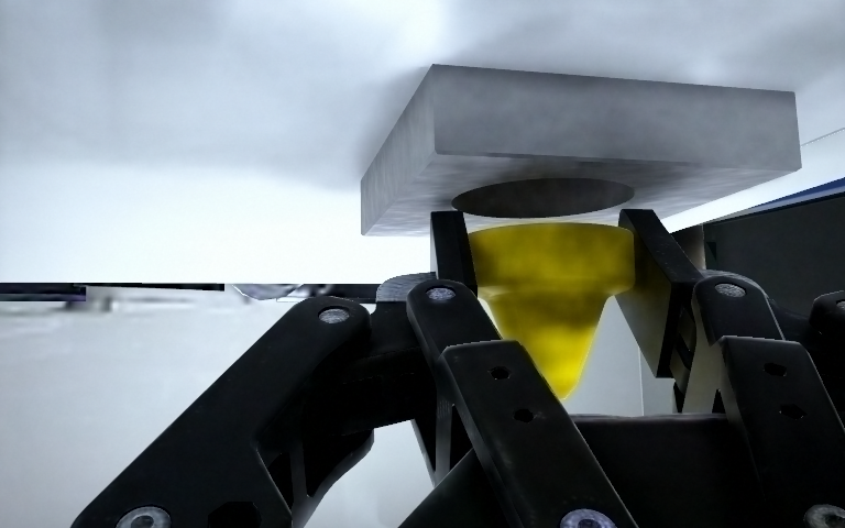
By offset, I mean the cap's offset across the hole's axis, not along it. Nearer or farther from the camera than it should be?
farther
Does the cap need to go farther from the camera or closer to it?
Closer to the camera, by 2 mm.
